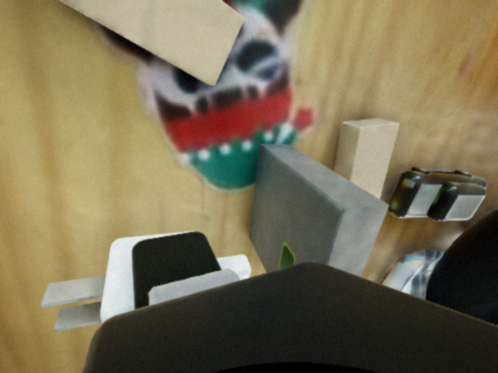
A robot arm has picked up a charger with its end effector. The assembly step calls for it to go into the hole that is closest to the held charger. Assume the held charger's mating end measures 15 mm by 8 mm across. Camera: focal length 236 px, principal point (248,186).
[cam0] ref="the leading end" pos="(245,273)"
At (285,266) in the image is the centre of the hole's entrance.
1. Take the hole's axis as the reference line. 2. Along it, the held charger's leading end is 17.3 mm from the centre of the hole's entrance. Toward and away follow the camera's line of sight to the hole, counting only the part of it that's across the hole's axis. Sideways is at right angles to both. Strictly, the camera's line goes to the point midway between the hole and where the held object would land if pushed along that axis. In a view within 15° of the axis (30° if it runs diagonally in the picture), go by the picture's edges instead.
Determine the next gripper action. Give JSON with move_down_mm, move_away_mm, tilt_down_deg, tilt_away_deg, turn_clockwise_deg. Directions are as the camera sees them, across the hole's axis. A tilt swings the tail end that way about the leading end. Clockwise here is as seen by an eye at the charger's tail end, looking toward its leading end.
{"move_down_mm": -0.4, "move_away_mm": 2.2, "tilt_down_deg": -1, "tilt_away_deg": 4, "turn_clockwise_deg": -10}

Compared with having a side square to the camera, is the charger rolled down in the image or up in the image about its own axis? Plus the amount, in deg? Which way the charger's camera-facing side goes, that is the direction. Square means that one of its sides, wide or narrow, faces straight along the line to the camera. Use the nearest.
32.8° up

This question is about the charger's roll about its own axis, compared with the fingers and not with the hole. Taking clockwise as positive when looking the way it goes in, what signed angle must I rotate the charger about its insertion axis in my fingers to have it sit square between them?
-9.7°

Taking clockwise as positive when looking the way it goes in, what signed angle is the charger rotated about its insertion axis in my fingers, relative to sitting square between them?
9.7°

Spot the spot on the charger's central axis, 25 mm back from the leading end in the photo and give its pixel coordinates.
(174,286)

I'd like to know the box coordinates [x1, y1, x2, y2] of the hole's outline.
[278, 242, 294, 290]

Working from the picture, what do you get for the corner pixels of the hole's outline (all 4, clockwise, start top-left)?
(284,242), (294,258), (287,290), (278,273)

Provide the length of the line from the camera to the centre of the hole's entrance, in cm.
10.0 cm

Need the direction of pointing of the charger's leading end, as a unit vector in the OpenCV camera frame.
[0.93, -0.03, 0.37]

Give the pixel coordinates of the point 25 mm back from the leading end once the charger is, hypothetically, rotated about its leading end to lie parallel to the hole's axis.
(173,285)

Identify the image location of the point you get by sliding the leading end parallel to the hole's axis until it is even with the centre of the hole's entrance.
(288,266)
